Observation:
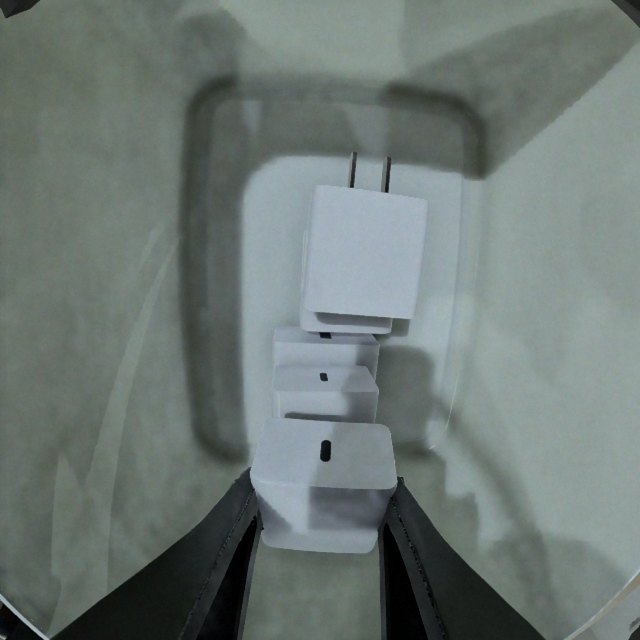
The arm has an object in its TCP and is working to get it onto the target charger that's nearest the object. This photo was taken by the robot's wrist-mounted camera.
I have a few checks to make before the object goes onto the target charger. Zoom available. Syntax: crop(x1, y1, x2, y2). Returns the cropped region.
crop(260, 310, 510, 560)
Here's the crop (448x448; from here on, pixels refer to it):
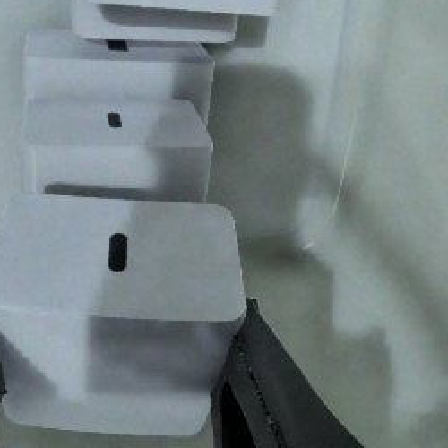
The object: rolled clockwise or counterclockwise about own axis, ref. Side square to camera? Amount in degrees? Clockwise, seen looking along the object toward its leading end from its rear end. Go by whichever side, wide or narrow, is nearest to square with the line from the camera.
1° clockwise
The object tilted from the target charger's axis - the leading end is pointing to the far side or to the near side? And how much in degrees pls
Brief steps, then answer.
If it were straight, the object would be seen about 39° from end-on
It's seen about 50° from end-on
Its rear end leans 50 - 39 = 11° to the far side, so its leading end points to the near side
=> 11° to the near side
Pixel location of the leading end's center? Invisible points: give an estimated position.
(114, 273)
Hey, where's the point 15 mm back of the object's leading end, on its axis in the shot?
(110, 335)
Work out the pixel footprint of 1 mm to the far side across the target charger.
3.7
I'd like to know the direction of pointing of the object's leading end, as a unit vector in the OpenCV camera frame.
[0.06, -0.42, 0.90]
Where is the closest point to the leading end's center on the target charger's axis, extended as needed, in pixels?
(120, 271)
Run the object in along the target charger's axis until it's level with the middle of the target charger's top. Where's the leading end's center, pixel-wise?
(109, 235)
